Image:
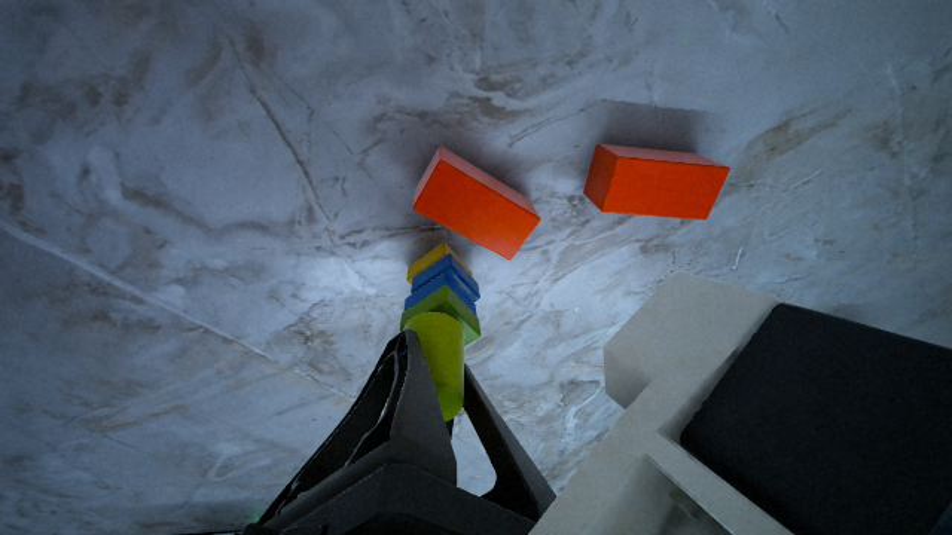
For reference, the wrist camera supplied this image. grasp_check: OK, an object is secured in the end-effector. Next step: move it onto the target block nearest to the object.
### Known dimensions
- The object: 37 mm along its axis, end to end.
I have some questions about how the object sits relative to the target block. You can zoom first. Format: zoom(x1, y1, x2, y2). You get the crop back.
zoom(340, 250, 510, 420)
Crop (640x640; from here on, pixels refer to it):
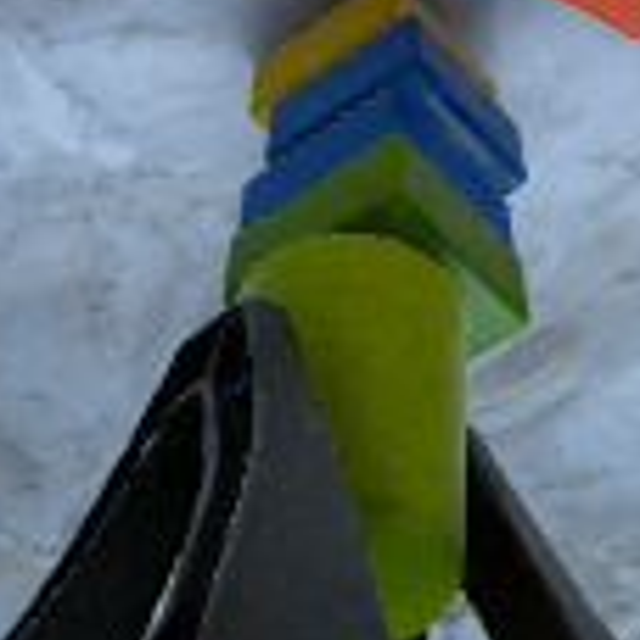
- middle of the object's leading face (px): (352, 313)
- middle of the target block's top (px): (378, 317)
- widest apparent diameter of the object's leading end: 232 px
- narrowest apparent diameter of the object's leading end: 160 px
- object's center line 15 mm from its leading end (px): (342, 408)
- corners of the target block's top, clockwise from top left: (215, 309), (397, 189), (535, 325), (362, 431)
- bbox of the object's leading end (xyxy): [236, 229, 467, 389]
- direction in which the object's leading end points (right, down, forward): [-0.01, -0.59, 0.81]
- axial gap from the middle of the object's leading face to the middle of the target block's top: 3 mm
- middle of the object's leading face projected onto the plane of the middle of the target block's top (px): (352, 297)
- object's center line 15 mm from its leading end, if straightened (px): (351, 400)

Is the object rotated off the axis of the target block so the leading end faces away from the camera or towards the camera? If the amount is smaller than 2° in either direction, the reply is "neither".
towards

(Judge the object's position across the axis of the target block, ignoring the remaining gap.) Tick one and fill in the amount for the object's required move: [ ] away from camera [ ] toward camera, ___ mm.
Away from camera, 3 mm
